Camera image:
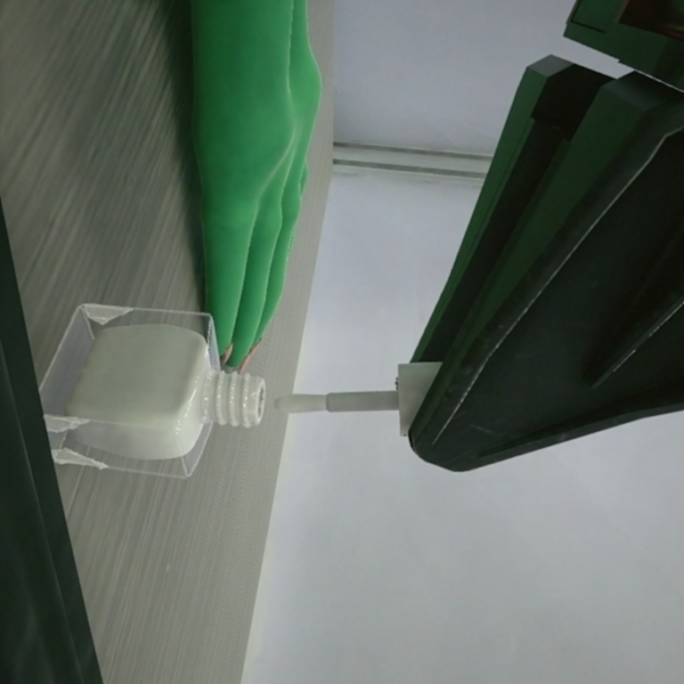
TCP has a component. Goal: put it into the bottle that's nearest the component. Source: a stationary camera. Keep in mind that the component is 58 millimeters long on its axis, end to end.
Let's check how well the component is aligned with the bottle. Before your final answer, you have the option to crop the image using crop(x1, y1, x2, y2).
crop(210, 270, 430, 490)
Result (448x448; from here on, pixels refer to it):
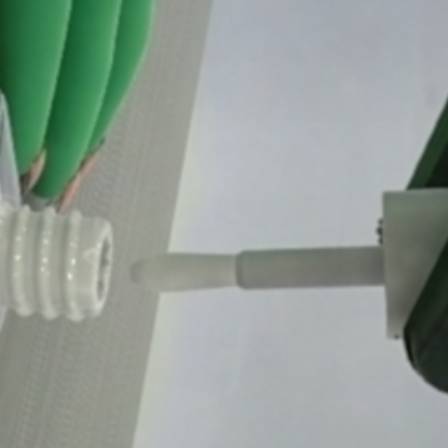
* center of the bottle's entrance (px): [104, 268]
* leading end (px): [131, 273]
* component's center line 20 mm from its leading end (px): [317, 267]
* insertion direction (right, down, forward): [-0.99, -0.10, 0.05]
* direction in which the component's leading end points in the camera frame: [-1.00, 0.04, 0.07]
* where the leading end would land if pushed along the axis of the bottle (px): [104, 270]
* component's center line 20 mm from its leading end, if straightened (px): [317, 293]

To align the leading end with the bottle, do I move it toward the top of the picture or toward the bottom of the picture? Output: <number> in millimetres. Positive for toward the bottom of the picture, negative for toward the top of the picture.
-0.2

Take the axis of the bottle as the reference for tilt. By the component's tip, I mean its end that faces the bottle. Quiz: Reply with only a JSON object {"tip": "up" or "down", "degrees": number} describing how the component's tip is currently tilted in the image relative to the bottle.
{"tip": "down", "degrees": 8}

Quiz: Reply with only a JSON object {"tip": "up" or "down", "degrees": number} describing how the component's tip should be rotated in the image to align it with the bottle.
{"tip": "up", "degrees": 8}
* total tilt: 8°
